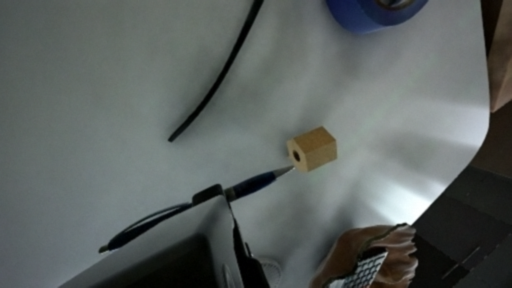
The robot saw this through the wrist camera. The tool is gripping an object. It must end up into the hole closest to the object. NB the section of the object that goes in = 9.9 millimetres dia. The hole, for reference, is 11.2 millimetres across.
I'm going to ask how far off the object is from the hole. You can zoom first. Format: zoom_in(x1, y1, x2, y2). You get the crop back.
zoom_in(220, 110, 320, 210)
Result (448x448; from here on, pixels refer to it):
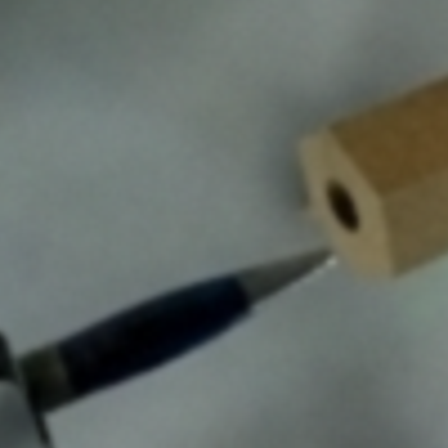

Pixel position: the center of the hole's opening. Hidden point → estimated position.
(341, 205)

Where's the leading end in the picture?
(331, 255)

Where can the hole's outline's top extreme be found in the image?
(328, 178)

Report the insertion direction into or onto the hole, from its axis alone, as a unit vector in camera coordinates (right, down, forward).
[0.91, -0.37, 0.17]

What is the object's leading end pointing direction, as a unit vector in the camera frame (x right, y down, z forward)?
[0.92, -0.34, 0.20]

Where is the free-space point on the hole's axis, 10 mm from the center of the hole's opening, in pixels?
(295, 225)

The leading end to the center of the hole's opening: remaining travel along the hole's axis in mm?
7 mm

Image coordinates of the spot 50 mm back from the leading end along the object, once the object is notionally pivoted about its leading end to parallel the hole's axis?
(76, 369)

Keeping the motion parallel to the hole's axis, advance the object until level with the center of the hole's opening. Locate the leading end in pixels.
(364, 240)

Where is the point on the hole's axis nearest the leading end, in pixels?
(309, 219)

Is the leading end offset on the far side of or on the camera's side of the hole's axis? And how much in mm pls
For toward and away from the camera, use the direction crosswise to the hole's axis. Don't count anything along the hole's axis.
Can't tell exactly from this view: probably between 7 mm to the camera's side and 3 mm to the far side. I'd look again from closer, or from another side.

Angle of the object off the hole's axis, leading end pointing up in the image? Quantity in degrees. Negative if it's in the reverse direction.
-1

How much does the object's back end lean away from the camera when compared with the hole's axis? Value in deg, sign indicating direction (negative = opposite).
-2
